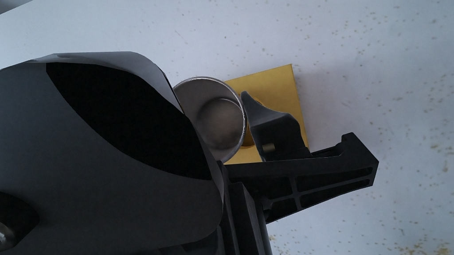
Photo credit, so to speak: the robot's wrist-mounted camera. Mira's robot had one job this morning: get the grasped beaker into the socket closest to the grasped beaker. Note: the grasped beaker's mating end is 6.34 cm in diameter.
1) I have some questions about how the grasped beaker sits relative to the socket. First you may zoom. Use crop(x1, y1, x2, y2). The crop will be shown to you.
crop(150, 50, 300, 200)
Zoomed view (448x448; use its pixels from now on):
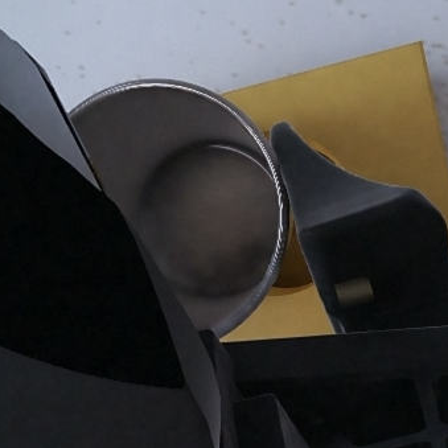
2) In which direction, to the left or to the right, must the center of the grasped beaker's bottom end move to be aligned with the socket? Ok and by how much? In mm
right, 22 mm
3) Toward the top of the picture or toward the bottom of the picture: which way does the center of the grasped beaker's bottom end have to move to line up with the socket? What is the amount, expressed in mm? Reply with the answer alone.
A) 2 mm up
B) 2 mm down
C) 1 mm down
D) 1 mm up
A
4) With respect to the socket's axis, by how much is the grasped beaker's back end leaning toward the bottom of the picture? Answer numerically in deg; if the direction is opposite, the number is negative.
1
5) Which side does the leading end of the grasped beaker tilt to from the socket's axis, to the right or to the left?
left
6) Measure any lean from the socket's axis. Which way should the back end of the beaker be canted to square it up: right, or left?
It should be canted left.
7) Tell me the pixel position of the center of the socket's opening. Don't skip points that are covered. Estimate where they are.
[271, 213]
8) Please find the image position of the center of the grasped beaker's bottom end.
[214, 218]
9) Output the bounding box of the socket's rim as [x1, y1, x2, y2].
[192, 130, 356, 295]
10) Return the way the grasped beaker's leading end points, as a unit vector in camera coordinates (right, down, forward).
[0.17, -0.02, 0.98]
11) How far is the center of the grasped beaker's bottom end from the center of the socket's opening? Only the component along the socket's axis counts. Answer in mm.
Can't tell exactly from nearly end-on: probably 0 to 22 mm. A look from the side would settle it.
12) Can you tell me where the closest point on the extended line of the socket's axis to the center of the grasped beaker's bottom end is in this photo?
[270, 213]
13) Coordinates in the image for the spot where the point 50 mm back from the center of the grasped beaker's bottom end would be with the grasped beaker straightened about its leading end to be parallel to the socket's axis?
[170, 214]
